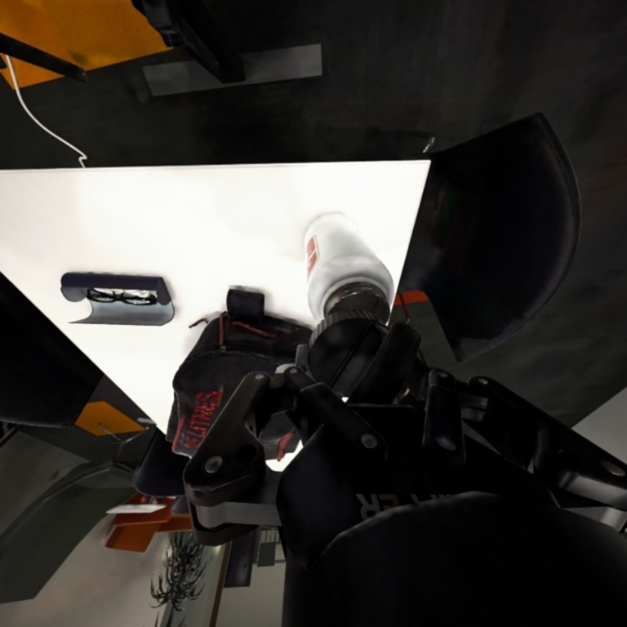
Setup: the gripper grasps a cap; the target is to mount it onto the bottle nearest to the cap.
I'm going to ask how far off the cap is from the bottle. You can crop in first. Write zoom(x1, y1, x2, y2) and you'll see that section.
zoom(220, 240, 470, 490)
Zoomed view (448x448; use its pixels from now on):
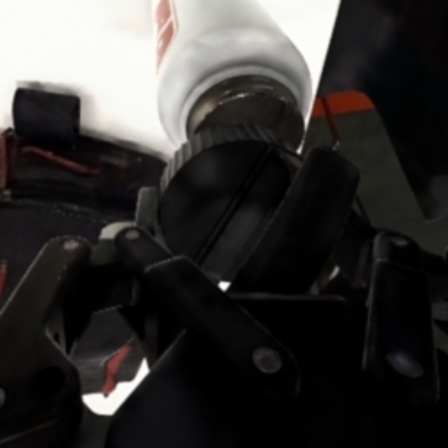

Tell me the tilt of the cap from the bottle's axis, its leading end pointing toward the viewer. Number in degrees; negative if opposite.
-17

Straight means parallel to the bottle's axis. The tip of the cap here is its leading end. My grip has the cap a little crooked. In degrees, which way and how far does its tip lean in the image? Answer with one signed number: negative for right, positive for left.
3°

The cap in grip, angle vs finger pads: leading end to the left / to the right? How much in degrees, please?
0 deg

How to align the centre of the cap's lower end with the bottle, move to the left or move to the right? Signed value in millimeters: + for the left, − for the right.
-14

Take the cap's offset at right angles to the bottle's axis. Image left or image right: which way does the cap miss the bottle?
Image left

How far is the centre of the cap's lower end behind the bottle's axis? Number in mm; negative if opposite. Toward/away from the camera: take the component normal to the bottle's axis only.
+7

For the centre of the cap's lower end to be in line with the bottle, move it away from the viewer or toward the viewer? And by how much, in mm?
Toward, 7 mm
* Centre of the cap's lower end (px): (232, 190)
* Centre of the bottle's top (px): (248, 141)
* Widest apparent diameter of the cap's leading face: 145 px
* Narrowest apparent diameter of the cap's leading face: 126 px
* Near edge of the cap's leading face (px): (210, 126)
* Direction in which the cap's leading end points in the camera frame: [0.00, -0.34, 0.94]
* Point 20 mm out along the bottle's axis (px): (257, 168)
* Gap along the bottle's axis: 23 mm
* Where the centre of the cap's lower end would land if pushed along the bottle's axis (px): (224, 158)
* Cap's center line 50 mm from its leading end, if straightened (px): (257, 290)
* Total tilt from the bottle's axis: 17 deg
